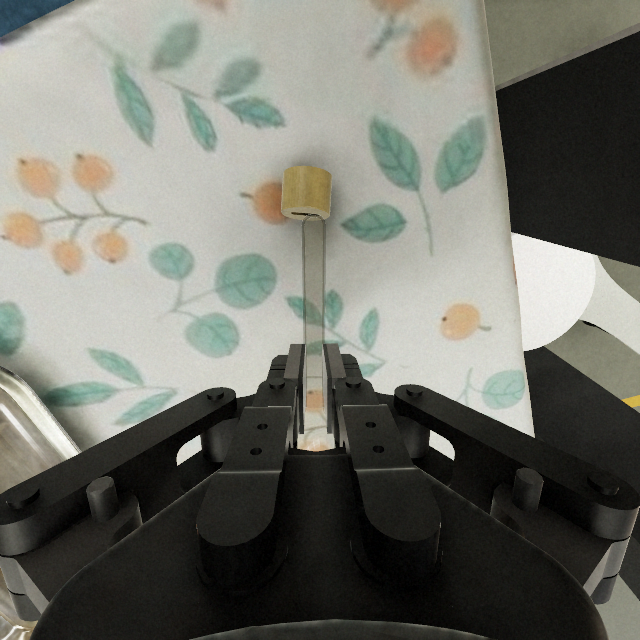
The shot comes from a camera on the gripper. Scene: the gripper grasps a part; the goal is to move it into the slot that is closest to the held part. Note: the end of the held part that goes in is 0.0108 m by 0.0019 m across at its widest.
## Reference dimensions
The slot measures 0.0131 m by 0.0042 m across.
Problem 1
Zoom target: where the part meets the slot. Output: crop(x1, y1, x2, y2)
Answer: crop(250, 170, 370, 290)
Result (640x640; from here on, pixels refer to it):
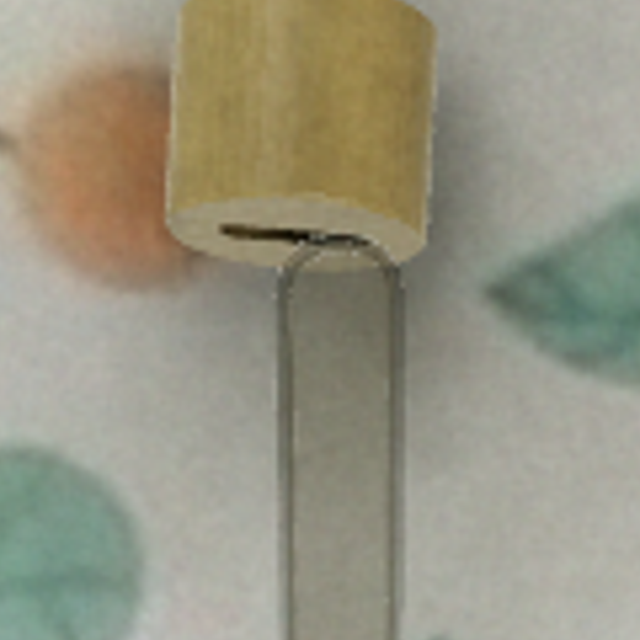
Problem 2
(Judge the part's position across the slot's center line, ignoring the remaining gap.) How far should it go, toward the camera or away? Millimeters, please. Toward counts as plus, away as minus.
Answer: -4.3 mm
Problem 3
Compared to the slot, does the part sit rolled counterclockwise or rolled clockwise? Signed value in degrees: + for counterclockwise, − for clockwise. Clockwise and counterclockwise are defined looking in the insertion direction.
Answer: 7.3
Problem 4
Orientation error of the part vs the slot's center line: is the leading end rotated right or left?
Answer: Left
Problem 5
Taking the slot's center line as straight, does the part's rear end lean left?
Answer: No
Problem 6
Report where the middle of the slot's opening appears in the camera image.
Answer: (295, 236)
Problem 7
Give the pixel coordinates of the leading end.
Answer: (339, 234)
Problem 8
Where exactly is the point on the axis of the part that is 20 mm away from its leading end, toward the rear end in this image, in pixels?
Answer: (341, 472)
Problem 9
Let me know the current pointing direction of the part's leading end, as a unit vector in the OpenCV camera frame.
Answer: [-0.01, -1.00, 0.00]
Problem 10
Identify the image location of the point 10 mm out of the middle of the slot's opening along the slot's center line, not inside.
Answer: (288, 353)
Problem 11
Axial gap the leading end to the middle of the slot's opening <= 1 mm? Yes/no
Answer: Yes
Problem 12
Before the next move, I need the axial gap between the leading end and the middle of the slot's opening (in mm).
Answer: 0.7
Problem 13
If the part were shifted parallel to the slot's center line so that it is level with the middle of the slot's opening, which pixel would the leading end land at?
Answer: (340, 226)
